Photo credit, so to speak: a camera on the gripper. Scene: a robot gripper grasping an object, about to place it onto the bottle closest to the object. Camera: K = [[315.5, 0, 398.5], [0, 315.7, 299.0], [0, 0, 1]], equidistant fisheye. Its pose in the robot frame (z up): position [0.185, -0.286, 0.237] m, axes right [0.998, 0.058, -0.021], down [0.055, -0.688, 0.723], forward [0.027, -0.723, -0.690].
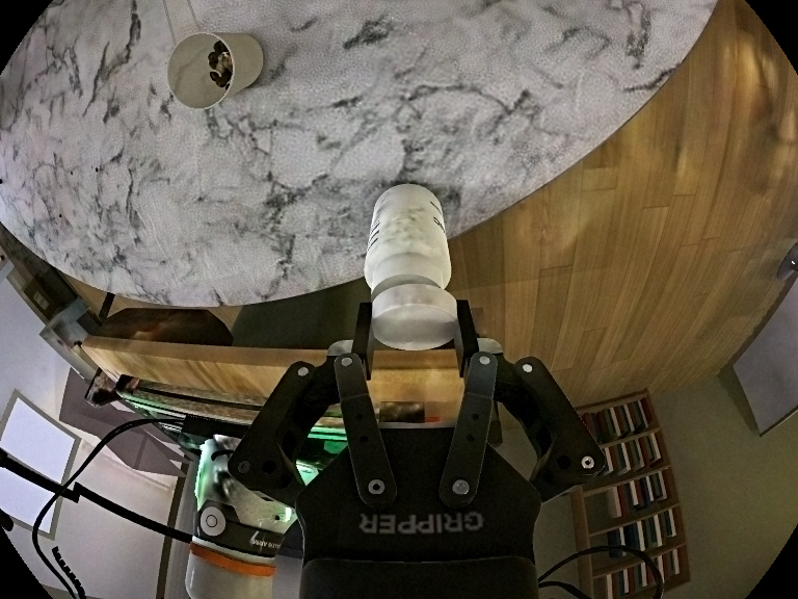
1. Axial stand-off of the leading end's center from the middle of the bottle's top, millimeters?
4.0 mm
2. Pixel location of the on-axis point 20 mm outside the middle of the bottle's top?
(407, 330)
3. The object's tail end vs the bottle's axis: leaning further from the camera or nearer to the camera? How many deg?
further, 8 degrees
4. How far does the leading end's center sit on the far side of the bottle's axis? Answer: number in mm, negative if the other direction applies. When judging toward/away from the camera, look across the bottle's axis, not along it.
2.5
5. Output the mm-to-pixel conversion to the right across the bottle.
1.8
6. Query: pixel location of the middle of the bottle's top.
(407, 301)
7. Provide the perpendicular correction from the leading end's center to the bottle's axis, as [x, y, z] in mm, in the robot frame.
[-3.8, 2.1, 0.0]
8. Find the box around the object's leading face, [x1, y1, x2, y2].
[371, 283, 457, 332]
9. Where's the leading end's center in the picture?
(414, 310)
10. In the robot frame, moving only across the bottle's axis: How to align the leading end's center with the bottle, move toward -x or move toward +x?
-x
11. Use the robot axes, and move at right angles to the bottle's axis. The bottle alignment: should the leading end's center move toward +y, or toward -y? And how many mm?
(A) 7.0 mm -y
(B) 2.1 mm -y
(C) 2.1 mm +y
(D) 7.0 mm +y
C
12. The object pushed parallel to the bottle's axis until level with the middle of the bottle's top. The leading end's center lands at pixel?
(414, 304)
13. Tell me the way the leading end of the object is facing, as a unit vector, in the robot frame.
[-0.01, 0.13, -0.99]
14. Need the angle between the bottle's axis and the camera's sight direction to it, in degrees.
47 degrees
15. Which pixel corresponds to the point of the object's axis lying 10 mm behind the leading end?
(414, 326)
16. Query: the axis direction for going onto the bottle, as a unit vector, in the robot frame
[0.00, 0.00, -1.00]
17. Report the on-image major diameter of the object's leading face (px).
87 px
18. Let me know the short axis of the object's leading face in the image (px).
49 px
